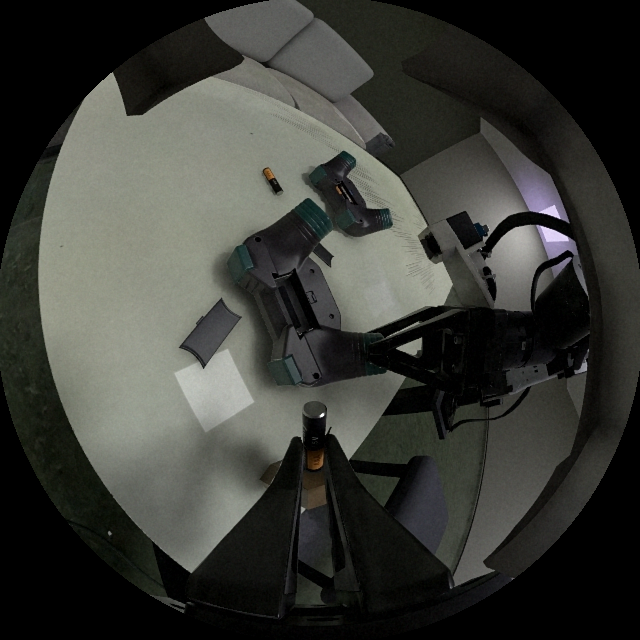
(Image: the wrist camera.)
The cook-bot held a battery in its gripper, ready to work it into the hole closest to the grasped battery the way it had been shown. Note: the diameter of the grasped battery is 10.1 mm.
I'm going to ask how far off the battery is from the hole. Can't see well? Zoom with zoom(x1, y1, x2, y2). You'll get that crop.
zoom(280, 400, 380, 500)
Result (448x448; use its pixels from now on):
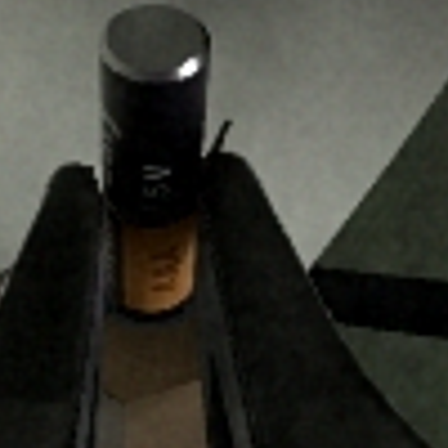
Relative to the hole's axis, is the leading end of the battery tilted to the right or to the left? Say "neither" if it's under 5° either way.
neither
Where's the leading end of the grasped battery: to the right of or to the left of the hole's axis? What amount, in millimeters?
0.0 mm
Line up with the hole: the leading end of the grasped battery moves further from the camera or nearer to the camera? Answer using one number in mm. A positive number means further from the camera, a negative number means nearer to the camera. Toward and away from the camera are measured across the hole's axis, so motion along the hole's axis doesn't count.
1.6
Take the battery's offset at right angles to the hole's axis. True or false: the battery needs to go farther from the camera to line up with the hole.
True
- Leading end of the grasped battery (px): (149, 291)
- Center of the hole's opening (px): (149, 286)
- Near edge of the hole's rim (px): (148, 322)
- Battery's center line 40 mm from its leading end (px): (153, 69)
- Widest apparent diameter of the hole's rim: 90 px
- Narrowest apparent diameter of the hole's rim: 71 px
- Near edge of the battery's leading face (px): (147, 325)
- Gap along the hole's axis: 1.4 mm
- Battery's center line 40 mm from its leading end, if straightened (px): (158, 68)
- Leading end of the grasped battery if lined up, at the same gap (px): (149, 280)
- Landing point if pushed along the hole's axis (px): (149, 296)
